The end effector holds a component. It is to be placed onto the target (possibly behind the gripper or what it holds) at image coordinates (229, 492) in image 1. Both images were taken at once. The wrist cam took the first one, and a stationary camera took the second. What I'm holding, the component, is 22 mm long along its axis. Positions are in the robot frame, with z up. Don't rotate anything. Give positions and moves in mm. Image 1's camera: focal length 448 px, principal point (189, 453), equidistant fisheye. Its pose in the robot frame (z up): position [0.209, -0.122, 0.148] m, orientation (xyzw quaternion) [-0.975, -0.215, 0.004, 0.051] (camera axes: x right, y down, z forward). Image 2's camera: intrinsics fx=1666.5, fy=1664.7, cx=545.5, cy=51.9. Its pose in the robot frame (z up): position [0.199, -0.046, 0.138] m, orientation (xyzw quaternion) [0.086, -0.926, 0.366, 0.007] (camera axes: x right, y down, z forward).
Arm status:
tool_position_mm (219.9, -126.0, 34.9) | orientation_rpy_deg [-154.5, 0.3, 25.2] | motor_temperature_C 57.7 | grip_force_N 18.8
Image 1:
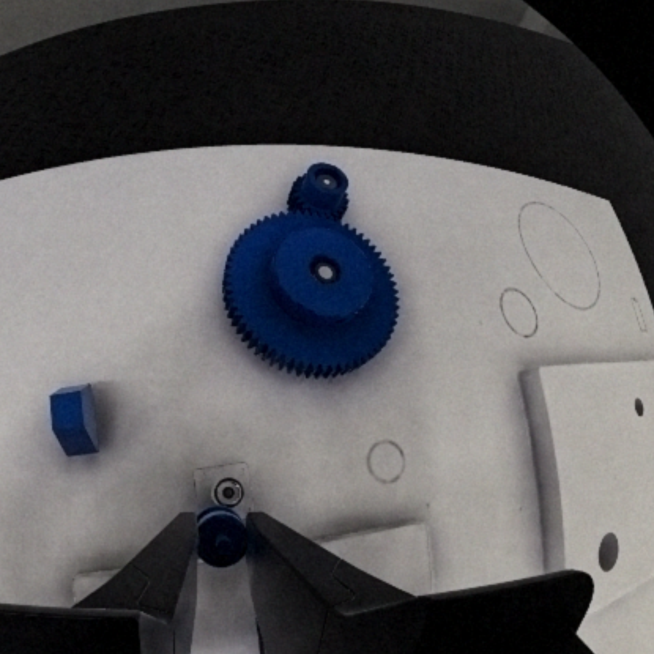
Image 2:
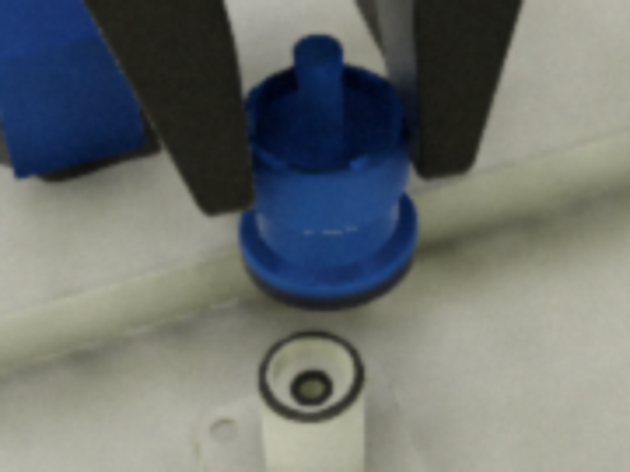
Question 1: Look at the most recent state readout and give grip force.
18.8 N
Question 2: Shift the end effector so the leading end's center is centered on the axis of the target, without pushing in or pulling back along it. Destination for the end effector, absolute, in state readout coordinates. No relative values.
(218.7, -114.9, 34.9)
